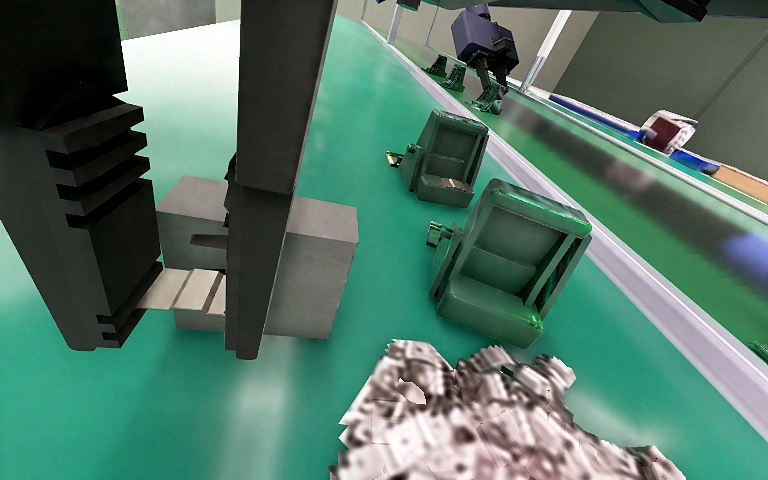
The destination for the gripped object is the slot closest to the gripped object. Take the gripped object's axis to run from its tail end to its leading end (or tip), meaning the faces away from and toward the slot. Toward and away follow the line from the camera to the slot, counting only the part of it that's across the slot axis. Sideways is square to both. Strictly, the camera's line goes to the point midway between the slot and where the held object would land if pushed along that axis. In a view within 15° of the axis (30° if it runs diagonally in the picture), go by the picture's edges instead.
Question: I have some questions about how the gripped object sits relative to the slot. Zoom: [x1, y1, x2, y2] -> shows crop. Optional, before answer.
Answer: [150, 200, 320, 370]
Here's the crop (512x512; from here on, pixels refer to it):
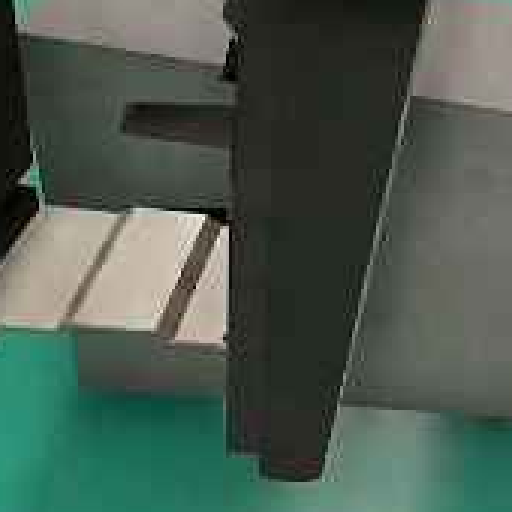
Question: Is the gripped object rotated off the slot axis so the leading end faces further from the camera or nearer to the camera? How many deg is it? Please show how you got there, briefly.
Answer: If it were straight, the gripped object would be seen about 49° from end-on
It's seen about 50° from end-on
Its tail end leans 50 - 49 = 1° further from the camera, so its leading end points nearer to the camera
Answer: 1° nearer
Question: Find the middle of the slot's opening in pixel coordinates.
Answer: (245, 130)
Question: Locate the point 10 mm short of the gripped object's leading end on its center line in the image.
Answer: (104, 338)
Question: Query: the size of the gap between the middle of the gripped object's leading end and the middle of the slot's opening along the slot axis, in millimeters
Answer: 12.0
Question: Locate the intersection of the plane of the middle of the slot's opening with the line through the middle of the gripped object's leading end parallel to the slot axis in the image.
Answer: (213, 120)
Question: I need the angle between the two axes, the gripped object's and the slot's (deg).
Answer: 1
